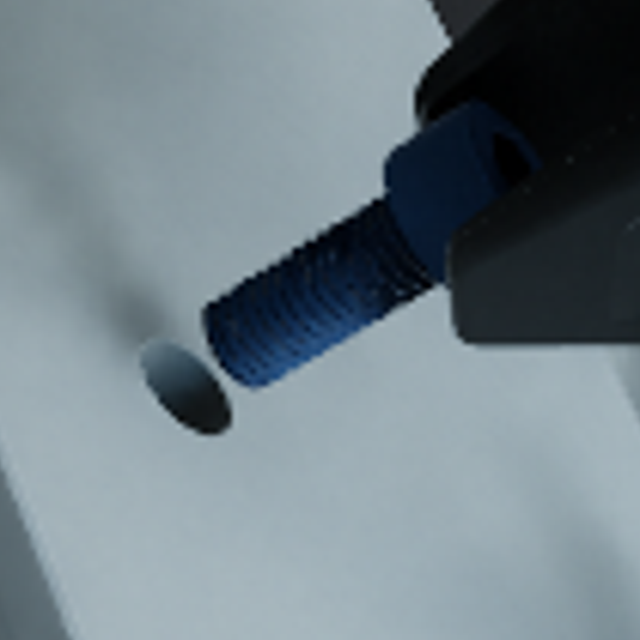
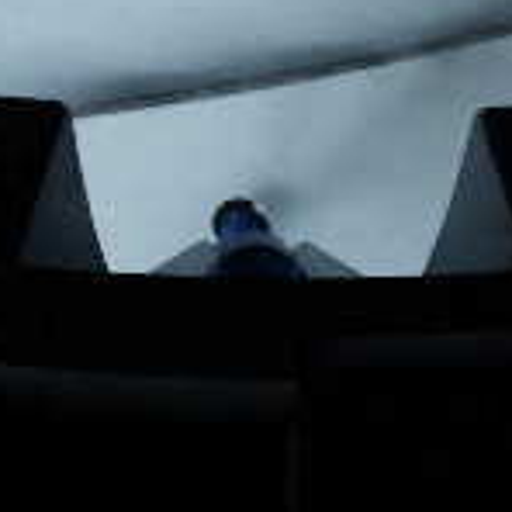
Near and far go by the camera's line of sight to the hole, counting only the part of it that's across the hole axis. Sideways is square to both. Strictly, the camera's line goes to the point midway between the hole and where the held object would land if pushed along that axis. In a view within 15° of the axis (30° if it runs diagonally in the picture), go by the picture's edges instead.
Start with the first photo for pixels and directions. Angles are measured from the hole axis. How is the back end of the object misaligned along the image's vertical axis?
Tilted down
